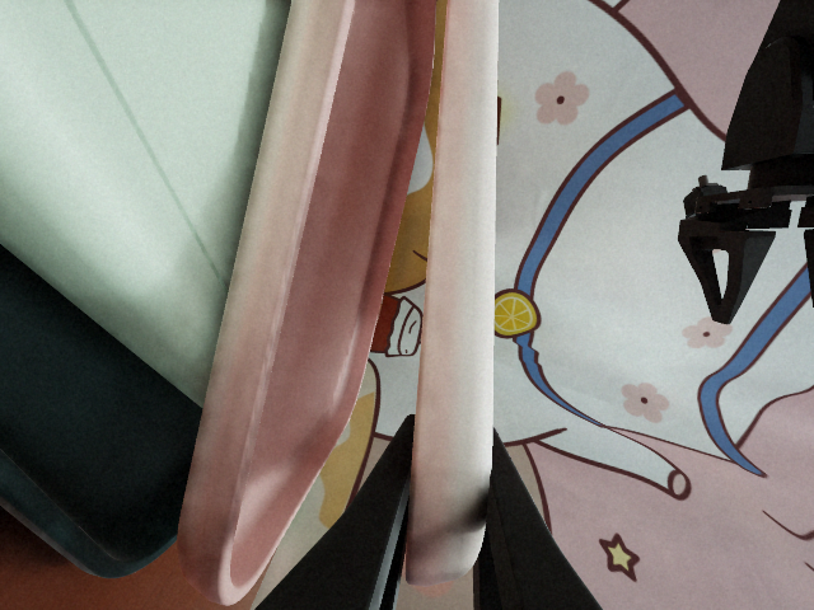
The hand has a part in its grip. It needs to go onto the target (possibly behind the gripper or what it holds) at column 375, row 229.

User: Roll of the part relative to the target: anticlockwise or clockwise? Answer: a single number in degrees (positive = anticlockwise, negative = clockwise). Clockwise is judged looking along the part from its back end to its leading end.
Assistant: -20
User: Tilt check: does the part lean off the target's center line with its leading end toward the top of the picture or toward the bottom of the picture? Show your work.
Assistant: Leading end at (433, 239)
10 mm back along its center line: (454, 240)
If it were straight, that would be at (453, 244)
The difference has a component of 3.6 px toward the top of the picture
At about 2.09 px/mm, that's 3.6 / 2.09 = 1.7 mm
Its back end leans asin(1.7 / 10) = 10° that way, so its leading end points toward the bottom of the picture
Answer: Down
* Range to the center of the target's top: 15.5 cm
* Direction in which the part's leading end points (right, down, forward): [-0.99, -0.07, 0.08]
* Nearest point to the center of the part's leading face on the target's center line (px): (432, 243)
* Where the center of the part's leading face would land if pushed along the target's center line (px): (381, 226)
